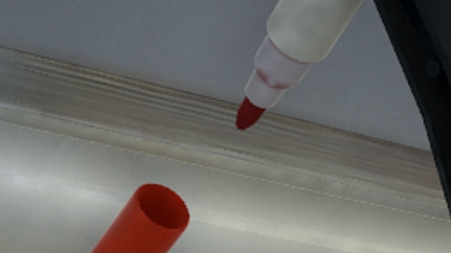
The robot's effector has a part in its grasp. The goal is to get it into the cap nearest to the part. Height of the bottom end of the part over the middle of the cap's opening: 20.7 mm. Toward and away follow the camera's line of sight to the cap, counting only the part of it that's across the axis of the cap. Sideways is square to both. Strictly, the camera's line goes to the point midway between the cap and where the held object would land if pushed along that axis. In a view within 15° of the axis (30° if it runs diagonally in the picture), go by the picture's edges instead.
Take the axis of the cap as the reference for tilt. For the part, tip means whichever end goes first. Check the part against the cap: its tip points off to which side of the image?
Right

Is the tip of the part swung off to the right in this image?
Yes.

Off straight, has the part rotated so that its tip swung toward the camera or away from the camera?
Toward the camera

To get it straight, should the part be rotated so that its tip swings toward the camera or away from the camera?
Away from the camera

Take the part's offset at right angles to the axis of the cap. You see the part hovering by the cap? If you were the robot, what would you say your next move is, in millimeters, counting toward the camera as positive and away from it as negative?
+3 mm

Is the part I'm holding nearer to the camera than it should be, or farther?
It's farther than it should be.
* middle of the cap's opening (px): [162, 206]
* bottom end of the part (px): [239, 128]
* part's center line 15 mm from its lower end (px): [281, 63]
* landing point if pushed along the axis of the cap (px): [179, 204]
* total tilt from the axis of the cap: 5°
